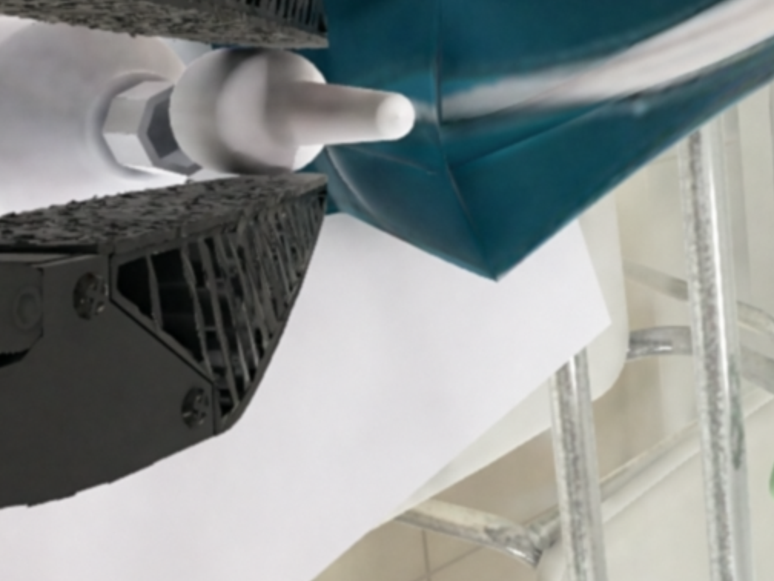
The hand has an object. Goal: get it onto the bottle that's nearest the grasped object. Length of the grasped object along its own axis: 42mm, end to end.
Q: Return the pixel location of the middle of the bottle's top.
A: (184, 129)
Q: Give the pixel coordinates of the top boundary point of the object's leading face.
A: (232, 47)
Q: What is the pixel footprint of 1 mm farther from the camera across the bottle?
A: 6.3
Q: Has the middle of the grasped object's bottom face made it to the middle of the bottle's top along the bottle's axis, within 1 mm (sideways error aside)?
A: No
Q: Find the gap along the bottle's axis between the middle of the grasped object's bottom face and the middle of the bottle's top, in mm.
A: 8 mm
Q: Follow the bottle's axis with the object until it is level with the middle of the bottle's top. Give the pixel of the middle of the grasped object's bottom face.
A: (202, 109)
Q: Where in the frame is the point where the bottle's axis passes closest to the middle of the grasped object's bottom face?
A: (209, 131)
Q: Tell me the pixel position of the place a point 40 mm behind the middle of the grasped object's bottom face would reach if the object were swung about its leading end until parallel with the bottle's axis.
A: (385, 117)
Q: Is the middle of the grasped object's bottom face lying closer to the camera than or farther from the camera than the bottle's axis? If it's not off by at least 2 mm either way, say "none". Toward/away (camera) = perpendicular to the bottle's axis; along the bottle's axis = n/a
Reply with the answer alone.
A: Farther
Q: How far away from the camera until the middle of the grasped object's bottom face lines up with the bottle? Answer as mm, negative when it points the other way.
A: -3
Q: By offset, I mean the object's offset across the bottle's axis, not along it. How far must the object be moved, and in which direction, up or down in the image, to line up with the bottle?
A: 3 mm down
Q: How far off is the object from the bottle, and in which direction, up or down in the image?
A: 3 mm up
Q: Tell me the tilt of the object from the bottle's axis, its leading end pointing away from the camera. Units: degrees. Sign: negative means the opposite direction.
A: -1
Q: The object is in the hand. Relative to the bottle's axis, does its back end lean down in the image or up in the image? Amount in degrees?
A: 0 degrees
